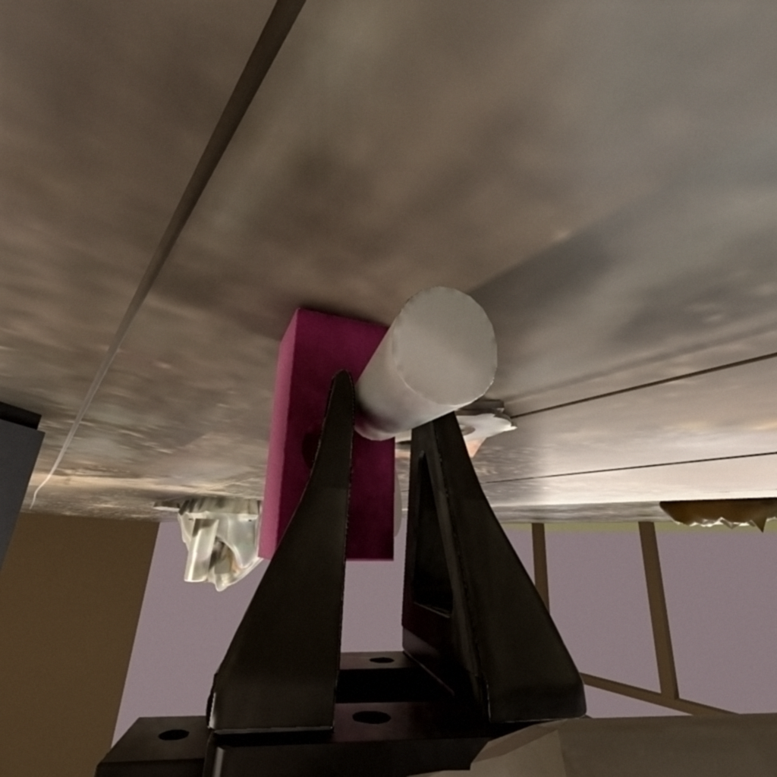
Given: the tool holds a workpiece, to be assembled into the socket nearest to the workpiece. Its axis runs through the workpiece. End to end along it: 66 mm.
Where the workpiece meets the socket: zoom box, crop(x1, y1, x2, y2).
crop(200, 260, 520, 580)
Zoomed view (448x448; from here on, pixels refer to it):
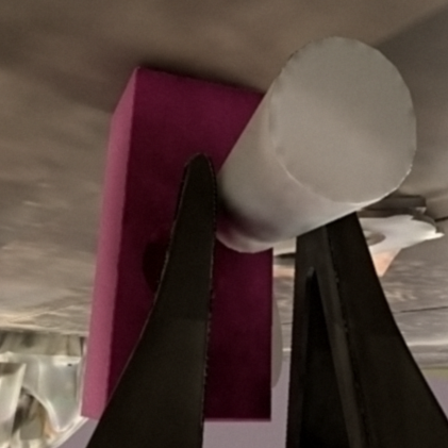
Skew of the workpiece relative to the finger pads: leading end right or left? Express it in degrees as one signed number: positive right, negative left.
-1
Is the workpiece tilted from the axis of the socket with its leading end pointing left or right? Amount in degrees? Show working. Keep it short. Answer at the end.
Leading end at x=247, y=208
50 mm back along its center line: x=317, y=152
If it were straight, that would be at x=371, y=123
The difference has a component of 52.5 px left
At about 6.06 px/mm, that's 52.5 / 6.06 = 8.7 mm
Its tail end leans asin(8.7 / 50) = 10° that way, so its leading end points right
=> right, 10 degrees
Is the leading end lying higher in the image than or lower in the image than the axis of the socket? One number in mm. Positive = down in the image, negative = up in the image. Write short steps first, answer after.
Leading end at x=247, y=208, socket at x=186, y=261
Gap along the axis ≈ 17.7 mm
Pushed straight in, it lands at x=220, y=226
Its miss has a component of 38.2 px up in the image
Scale that way ≈ 4.1 px/mm
Offset = 38.2 / 4.1 = 9.3 mm
=> -9.3
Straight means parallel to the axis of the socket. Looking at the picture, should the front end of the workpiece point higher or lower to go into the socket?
lower
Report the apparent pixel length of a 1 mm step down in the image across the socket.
4.2
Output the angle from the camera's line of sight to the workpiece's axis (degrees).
15 degrees
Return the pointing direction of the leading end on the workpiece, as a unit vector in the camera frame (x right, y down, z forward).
[-0.23, 0.20, 0.95]
